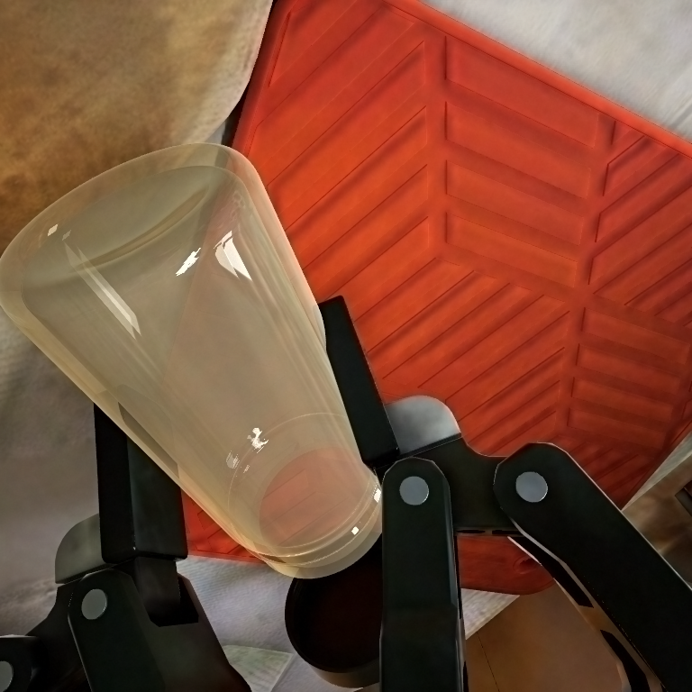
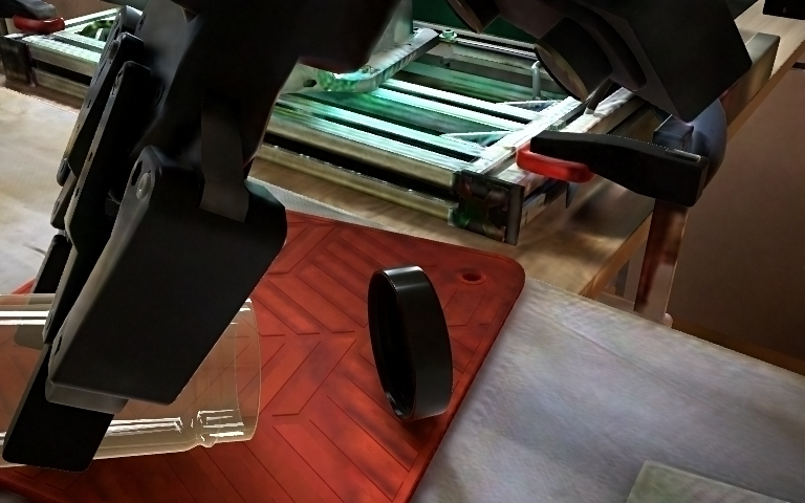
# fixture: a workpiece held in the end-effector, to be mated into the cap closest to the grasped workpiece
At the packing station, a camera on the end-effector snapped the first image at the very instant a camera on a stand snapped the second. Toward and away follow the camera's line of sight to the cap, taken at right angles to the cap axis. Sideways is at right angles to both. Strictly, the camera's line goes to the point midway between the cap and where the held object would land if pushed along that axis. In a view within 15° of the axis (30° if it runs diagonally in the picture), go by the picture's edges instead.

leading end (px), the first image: (319, 502)
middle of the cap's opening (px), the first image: (350, 594)
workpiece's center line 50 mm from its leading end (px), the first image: (249, 400)
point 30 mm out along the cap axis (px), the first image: (319, 543)
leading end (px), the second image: (246, 366)
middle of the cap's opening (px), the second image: (389, 345)
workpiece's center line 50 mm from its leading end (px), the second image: (72, 375)
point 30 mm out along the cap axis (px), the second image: (298, 363)
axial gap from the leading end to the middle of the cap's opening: 45.2 mm
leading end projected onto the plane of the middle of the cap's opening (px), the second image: (384, 340)
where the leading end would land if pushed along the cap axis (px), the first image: (365, 583)
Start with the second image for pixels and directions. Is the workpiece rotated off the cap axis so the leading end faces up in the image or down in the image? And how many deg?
down, 7.9 degrees
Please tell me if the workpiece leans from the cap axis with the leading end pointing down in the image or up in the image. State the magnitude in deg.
down, 7.9 degrees
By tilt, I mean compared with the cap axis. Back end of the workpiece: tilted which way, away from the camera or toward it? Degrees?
Toward the camera, 5.9°
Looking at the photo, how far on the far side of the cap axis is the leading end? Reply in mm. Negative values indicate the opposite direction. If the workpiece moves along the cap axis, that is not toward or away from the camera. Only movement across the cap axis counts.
5.8
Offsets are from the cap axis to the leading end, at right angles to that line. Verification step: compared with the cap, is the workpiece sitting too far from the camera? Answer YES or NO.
YES
